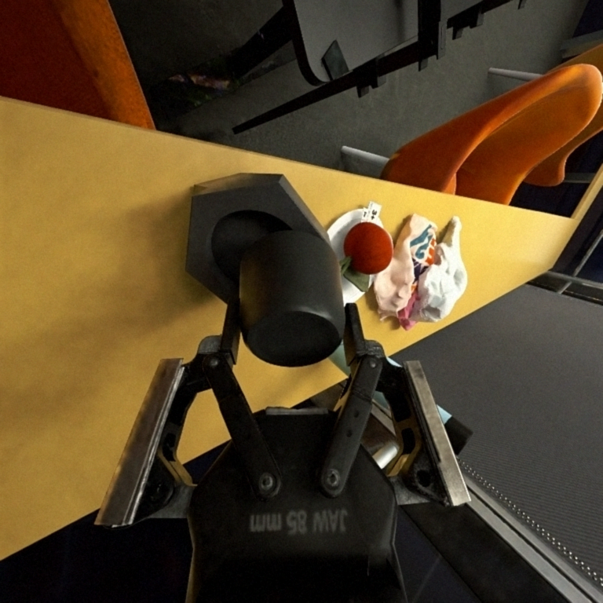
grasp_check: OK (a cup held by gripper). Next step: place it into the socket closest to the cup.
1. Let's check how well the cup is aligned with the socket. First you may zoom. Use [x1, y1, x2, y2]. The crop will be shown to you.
[140, 170, 390, 420]
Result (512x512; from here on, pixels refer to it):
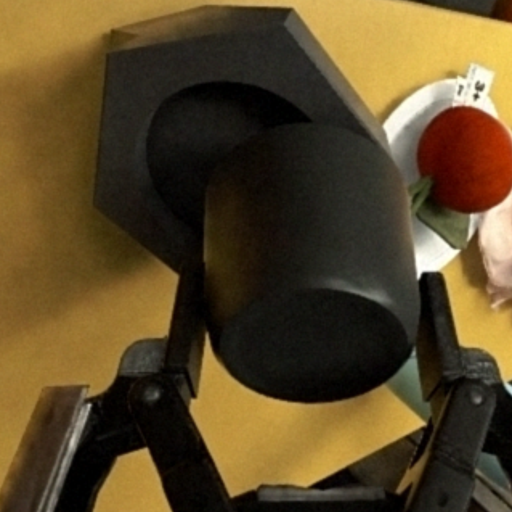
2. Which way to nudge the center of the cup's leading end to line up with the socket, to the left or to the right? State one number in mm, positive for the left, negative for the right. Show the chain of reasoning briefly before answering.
Leading end at (308, 215), socket at (237, 184)
Gap along the axis ≈ 8.2 mm
Pushed straight in, it lands at (309, 205)
Its miss has a component of 74.6 px to the right
Scale that way ≈ 2.46 px/mm
Offset = 74.6 / 2.46 = 30.3 mm
Answer: 30.3
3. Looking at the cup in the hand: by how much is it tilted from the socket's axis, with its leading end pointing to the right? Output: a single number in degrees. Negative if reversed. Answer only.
-5
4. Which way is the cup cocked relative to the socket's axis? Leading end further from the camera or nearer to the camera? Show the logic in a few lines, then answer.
Leading end at (308, 215)
50 mm back along its center line: (311, 306)
If it were straight, that would be at (301, 292)
The difference has a component of 11.8 px further from the camera
At about 2.45 px/mm, that's 11.8 / 2.45 = 4.8 mm
Its back end leans asin(4.8 / 50) = 6° that way, so its leading end points nearer to the camera
Answer: nearer
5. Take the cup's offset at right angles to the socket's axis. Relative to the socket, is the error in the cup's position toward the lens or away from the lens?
Away from the lens
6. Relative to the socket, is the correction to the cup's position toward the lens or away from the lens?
Toward the lens
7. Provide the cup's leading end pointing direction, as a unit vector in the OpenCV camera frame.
[-0.05, -0.67, 0.74]
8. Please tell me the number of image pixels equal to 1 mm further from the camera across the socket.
2.2
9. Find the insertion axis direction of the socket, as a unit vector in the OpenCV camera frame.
[0.01, -0.58, 0.81]
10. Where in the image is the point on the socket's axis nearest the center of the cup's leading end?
(234, 193)
